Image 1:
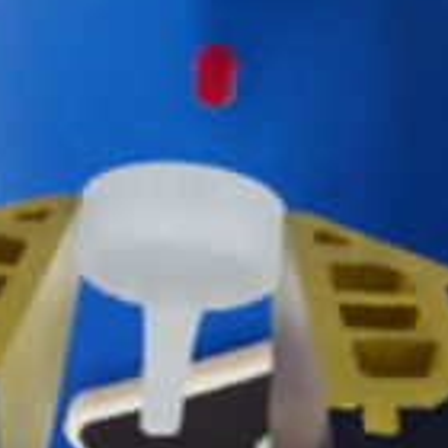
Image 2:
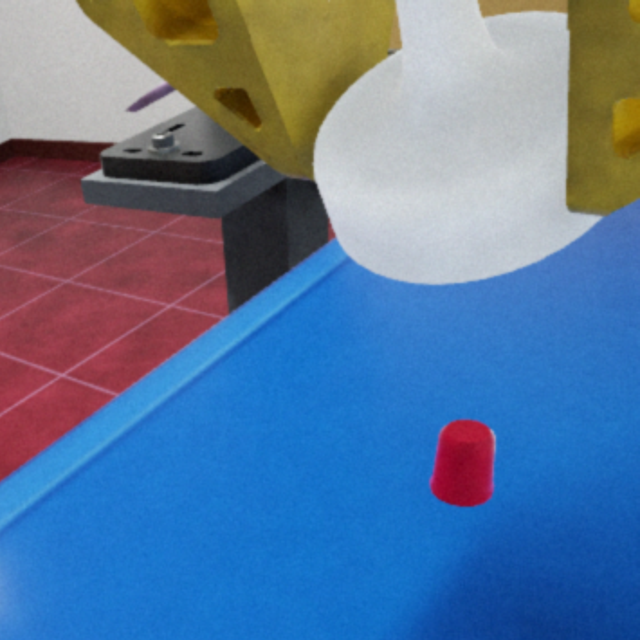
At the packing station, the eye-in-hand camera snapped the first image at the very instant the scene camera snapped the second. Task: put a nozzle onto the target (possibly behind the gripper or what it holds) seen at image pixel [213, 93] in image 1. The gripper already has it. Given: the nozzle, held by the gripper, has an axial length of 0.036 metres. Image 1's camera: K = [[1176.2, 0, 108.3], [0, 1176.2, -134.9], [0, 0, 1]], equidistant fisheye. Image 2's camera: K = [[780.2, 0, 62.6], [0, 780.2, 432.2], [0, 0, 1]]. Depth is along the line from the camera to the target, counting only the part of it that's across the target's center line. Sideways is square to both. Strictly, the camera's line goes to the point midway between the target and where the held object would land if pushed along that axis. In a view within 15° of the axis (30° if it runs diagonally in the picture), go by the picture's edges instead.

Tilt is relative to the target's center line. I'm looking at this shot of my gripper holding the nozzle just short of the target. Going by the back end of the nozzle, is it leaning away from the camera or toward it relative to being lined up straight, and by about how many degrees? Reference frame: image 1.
Away from the camera, 26°

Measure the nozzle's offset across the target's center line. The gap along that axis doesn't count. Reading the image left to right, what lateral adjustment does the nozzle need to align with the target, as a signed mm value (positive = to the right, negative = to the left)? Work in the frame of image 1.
+3.1 mm

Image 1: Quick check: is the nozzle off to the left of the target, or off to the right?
It's off to the left.

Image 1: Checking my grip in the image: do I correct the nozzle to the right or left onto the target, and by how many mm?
Right, 3.1 mm
